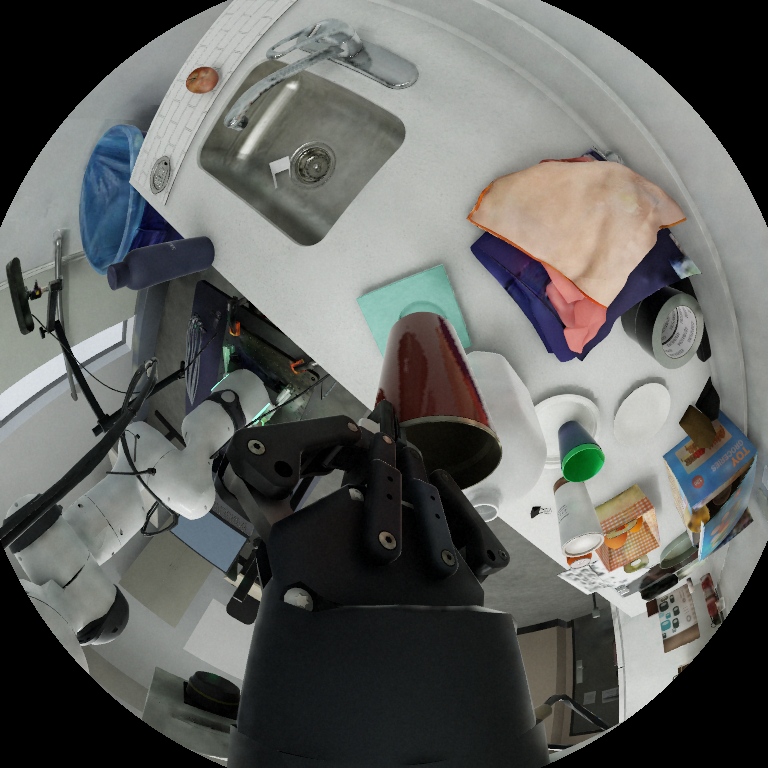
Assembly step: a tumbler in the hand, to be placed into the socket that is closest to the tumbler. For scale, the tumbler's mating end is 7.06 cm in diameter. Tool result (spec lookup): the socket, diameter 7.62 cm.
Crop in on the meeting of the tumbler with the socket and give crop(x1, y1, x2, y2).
crop(240, 190, 570, 520)
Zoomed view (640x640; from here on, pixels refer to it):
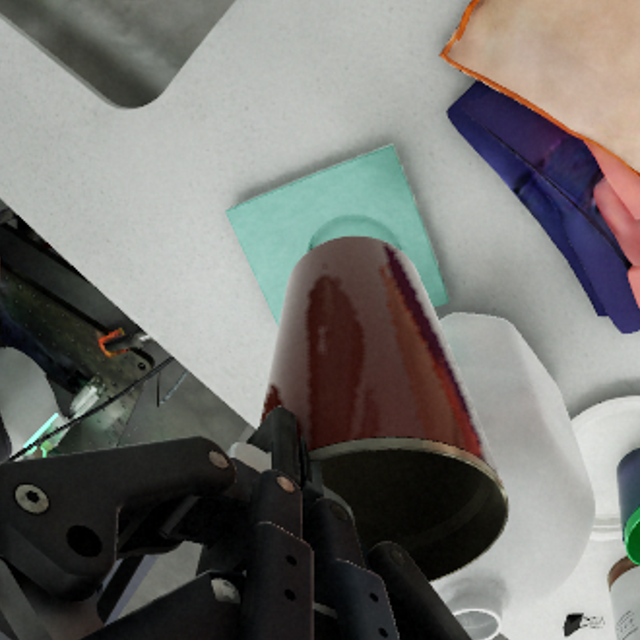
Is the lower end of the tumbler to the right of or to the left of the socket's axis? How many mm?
right, 6.3 mm
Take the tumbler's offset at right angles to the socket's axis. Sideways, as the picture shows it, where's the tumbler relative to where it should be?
Too far right
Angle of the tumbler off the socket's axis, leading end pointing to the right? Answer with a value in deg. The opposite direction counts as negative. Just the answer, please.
-14
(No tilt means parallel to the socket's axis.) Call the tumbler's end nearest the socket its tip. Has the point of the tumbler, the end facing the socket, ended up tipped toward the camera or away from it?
Toward the camera
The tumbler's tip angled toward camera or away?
toward
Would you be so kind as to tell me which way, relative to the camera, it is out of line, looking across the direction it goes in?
Toward the camera
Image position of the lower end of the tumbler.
(353, 294)
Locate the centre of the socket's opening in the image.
(354, 262)
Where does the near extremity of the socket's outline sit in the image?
(371, 217)
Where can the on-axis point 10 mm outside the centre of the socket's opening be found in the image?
(353, 266)
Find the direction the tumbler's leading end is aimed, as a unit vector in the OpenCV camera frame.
[0.05, -0.66, 0.75]
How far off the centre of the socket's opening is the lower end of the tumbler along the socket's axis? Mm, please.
Hard to tell at this size: roughly 138 to 182 mm. A closer look would settle it.
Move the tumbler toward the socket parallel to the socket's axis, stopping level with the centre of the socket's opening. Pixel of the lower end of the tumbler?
(376, 228)
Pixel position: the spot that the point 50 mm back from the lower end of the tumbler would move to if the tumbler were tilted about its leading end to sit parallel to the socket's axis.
(339, 334)
